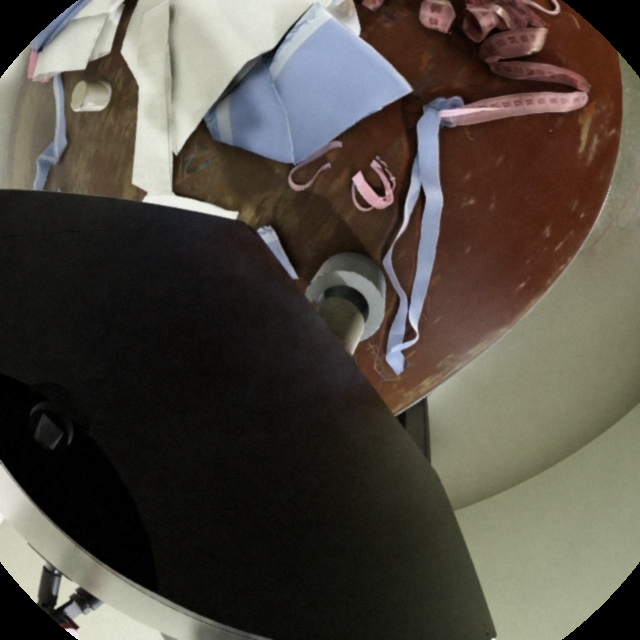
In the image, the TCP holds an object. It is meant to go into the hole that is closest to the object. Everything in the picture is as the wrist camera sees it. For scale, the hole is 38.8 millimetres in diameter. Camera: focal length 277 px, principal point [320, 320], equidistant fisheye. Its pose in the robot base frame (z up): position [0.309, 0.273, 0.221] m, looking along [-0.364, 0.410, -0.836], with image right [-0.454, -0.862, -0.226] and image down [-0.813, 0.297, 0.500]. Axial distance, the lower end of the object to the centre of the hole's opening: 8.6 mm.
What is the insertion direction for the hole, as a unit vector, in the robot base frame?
[0.00, 0.00, -1.00]
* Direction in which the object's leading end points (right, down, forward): [0.36, -0.48, 0.80]
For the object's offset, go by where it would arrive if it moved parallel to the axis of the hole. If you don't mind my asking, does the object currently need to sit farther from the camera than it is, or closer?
closer
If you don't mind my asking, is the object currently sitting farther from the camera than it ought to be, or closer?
farther
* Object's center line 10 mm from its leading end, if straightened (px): [336, 328]
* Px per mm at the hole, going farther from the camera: 1.2
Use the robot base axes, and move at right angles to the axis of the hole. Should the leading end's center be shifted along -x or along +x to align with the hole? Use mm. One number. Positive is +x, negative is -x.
3.6
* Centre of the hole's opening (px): [342, 309]
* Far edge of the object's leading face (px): [332, 340]
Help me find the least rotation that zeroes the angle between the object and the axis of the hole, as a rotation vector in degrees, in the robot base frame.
[7, -4, 0]
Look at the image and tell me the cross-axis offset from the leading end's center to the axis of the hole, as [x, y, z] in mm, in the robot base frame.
[3.6, -3.4, 0.0]
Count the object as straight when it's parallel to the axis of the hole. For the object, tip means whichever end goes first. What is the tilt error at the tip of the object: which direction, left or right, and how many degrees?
Right, 8°
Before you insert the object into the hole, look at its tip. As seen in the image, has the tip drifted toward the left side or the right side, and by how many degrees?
The right side, 8 degrees
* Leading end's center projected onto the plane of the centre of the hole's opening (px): [340, 314]
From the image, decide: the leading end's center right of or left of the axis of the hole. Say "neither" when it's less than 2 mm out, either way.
neither
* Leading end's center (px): [338, 320]
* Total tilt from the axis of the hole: 8°
